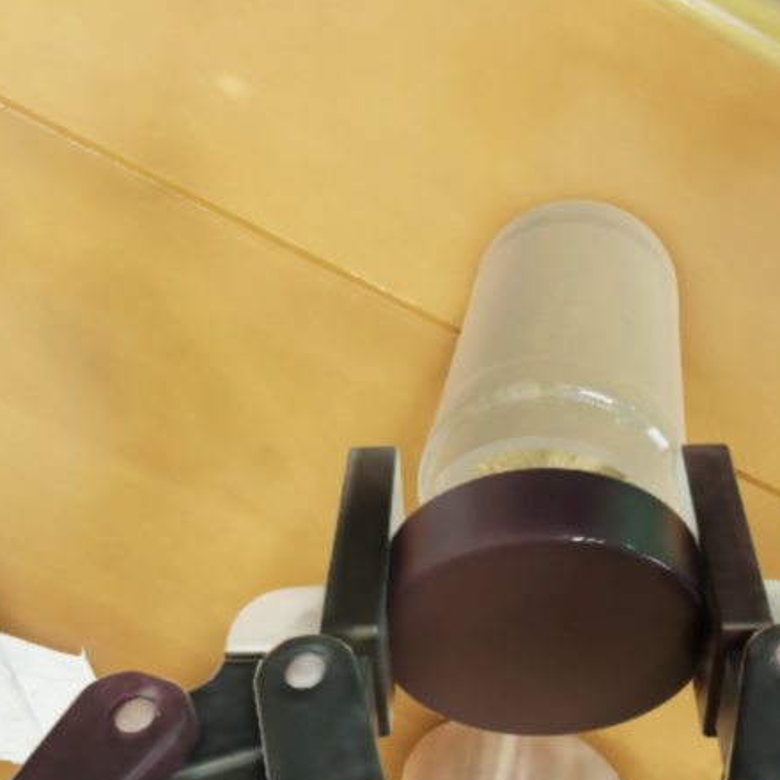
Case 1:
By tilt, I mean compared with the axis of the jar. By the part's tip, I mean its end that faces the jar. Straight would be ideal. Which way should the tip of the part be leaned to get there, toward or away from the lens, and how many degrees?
Away from the lens, 10°

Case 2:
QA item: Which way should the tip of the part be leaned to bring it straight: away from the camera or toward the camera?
The tip should be leaned 10° away from the camera.

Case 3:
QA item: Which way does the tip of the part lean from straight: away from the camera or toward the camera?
The tip leans 10° toward the camera.

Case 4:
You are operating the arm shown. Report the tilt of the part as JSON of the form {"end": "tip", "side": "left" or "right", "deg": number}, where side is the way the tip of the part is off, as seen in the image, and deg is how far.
{"end": "tip", "side": "left", "deg": 7}

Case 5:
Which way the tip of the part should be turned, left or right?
It should be turned to the right.

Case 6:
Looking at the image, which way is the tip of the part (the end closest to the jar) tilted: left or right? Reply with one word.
left
